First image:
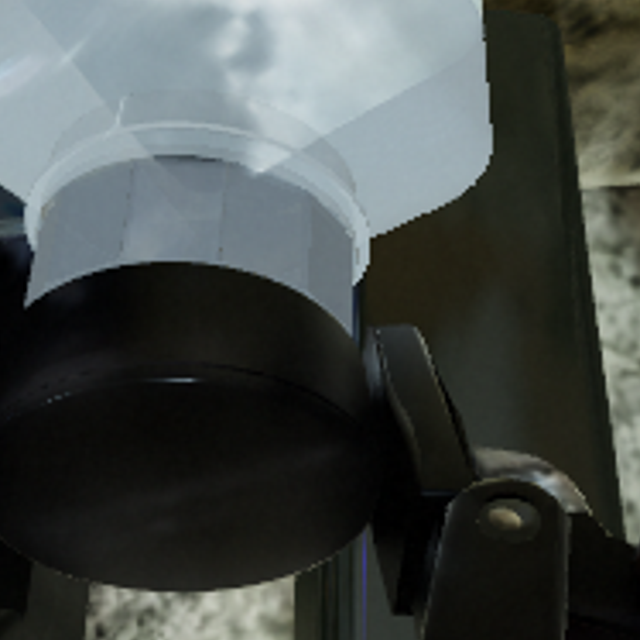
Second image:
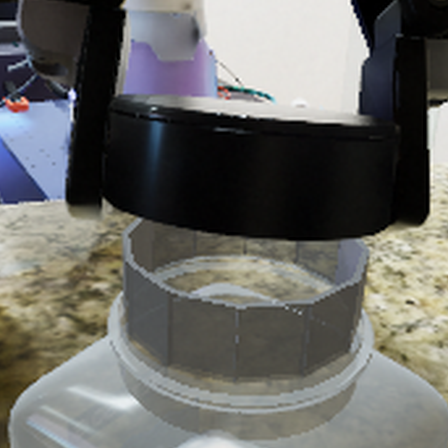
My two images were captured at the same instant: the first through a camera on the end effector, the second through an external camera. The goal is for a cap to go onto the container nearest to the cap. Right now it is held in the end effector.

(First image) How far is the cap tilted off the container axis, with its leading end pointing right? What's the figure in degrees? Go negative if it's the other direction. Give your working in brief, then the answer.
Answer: Leading end at (181, 394)
10 mm back along its center line: (179, 451)
If it were straight, that would be at (175, 458)
The difference has a component of 4.1 px right
At about 7.06 px/mm, that's 4.1 / 7.06 = 0.6 mm
Its tail end leans asin(0.6 / 10) = 3° that way, so its leading end points left
=> -3

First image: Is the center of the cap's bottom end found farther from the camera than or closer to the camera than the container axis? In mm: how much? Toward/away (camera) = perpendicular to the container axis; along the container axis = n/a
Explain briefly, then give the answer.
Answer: The first image: leading end at (181, 394), container at (188, 348)
The second image: leading end at (245, 206), container at (245, 240)
Let g be the gap along the axis, d the offset away from the first image's camera, and s the offset to the right in the first image
s ≈ -0.5 mm
In the first image it looks 6.9 mm out along the axis: 0.89 g + 0.45 d = 6.9
In the second image it looks 6.7 mm out along the axis: 0.89 g - 0.45 d + 0.05 s = 6.7
Solving: g = 7.7 mm, d = 0.2 mm
=> Farther, 0.2 mm

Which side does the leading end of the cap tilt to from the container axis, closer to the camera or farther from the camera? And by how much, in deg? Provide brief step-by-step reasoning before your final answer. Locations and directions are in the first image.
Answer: If it were straight, the cap would be seen about 66° from end-on
It's seen about 53° from end-on
Its tail end leans 66 - 53 = 13° closer to the camera, so its leading end points farther from the camera
=> Farther, 13°

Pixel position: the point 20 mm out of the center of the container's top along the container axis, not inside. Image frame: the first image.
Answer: (176, 474)

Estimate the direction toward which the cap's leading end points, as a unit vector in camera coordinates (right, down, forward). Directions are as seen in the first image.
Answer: [-0.01, -0.79, 0.62]

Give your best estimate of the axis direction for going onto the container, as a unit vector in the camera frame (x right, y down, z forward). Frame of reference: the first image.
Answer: [0.07, -0.90, 0.42]

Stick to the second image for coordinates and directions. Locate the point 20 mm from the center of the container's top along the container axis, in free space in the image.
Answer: (251, 146)

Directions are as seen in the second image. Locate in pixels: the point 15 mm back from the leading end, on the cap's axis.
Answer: (253, 129)

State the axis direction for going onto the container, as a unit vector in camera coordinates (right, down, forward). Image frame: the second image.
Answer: [-0.05, 0.91, 0.41]

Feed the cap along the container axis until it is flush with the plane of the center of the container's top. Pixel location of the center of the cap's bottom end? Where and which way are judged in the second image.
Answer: (242, 241)

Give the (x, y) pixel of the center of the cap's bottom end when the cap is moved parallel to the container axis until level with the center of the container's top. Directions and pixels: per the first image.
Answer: (185, 348)
